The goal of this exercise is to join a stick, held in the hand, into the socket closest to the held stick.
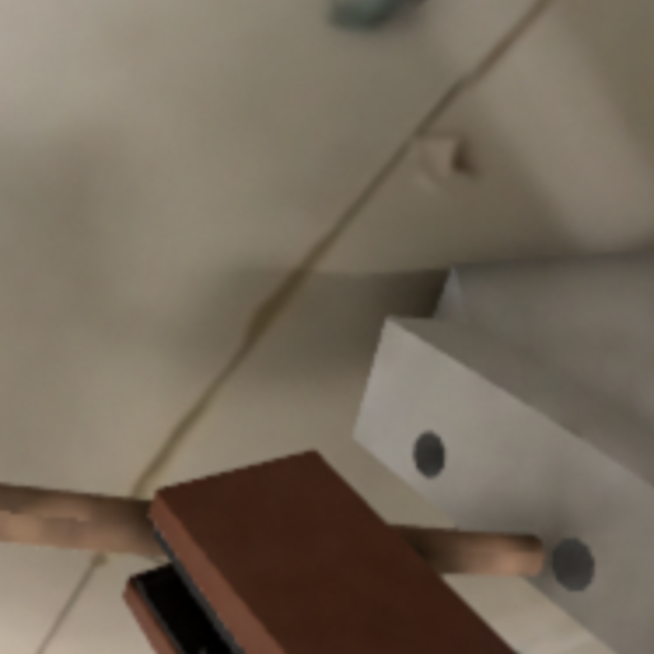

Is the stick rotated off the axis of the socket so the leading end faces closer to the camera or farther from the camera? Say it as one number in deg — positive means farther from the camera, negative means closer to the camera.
-8

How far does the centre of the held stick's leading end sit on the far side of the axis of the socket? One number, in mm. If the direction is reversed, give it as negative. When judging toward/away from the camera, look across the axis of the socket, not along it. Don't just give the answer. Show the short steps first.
Leading end at (531, 554), socket at (572, 564)
Gap along the axis ≈ 2.8 mm
Pushed straight in, it lands at (541, 552)
Its miss has a component of 27.3 px farther from the camera
Scale that way ≈ 4.54 px/mm
Offset = 27.3 / 4.54 = 6.0 mm
Answer: 6.0

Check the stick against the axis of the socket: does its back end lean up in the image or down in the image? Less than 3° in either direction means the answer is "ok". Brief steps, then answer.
Leading end at (531, 554)
50 mm back along its center line: (251, 535)
If it were straight, that would be at (282, 608)
The difference has a component of 81.4 px up in the image
At about 7.46 px/mm, that's 81.4 / 7.46 = 10.9 mm
Its back end leans asin(10.9 / 50) = 13° that way, so its leading end points down in the image
Answer: up
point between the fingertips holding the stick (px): (221, 527)
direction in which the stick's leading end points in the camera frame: [0.85, 0.10, 0.52]
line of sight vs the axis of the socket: 38°
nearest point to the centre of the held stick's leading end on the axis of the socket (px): (562, 567)
